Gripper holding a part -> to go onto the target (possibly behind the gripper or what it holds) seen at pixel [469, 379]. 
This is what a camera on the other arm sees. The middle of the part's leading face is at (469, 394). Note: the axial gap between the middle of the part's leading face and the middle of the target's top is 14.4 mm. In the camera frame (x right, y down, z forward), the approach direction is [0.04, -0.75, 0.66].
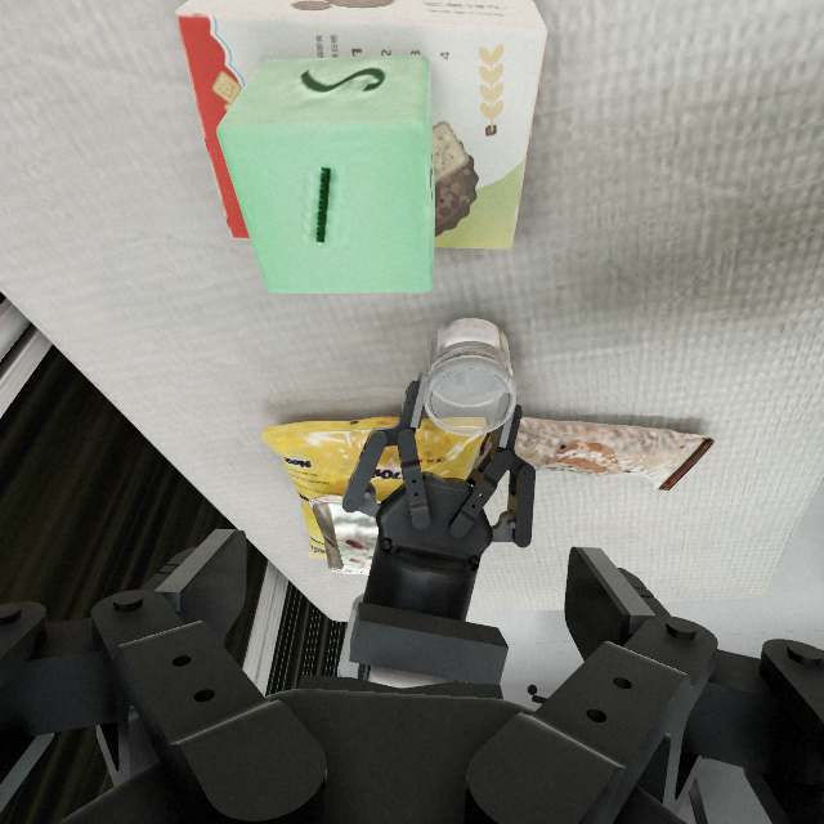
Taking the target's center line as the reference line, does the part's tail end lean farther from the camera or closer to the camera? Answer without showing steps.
closer
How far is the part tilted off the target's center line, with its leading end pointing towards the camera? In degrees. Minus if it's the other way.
-11.0
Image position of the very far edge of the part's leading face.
(470, 430)
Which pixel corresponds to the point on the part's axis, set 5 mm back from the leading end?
(469, 398)
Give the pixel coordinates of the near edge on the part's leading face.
(467, 354)
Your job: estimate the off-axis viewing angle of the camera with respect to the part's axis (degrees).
35.7
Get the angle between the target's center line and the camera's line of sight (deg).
45.2
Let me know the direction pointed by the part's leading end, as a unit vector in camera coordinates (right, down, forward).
[0.05, -0.61, 0.79]
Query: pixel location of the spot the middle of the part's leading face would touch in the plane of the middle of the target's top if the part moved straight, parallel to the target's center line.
(468, 379)
